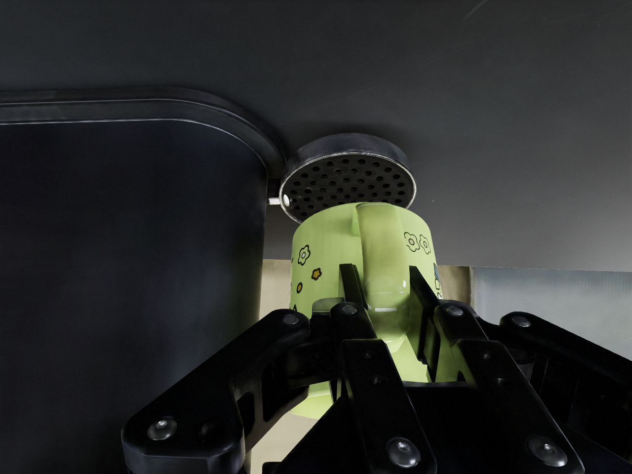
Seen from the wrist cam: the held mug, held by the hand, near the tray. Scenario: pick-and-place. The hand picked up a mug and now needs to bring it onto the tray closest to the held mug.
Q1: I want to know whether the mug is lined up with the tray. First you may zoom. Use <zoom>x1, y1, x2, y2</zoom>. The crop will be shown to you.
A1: <zoom>180, 0, 500, 320</zoom>
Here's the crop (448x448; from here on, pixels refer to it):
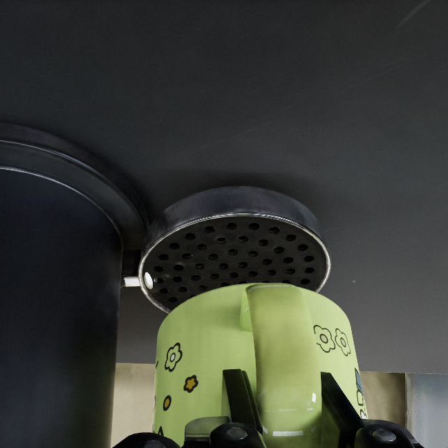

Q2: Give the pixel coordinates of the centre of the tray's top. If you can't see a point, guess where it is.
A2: [225, 278]

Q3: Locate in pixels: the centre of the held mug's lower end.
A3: [252, 339]

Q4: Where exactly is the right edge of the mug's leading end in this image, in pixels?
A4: [349, 334]

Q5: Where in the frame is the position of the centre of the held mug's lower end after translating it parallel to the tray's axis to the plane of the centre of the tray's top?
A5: [248, 276]

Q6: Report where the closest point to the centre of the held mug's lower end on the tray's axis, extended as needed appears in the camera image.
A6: [228, 341]

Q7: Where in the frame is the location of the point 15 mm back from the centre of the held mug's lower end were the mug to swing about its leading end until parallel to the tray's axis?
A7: [254, 370]

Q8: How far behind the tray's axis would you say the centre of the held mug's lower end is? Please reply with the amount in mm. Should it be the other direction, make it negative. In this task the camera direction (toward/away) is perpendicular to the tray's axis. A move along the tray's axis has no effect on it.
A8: -0.6

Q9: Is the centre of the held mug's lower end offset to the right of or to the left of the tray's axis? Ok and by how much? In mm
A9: 10.5 mm right

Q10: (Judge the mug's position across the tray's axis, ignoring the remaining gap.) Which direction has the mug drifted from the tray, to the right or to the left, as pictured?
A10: It has drifted to the right.

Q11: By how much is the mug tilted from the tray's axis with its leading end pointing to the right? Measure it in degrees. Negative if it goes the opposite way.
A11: 1

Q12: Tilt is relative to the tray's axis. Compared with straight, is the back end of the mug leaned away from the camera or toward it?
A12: Toward the camera

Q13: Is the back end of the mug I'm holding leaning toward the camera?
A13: Yes.
